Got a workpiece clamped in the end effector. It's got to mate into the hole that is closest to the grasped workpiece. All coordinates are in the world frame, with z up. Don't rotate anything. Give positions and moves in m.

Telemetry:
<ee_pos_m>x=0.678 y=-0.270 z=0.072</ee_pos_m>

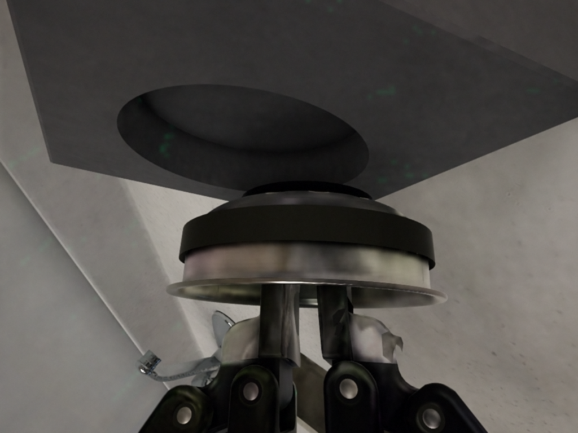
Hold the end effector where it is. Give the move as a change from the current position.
x=0.000 y=0.000 z=0.000
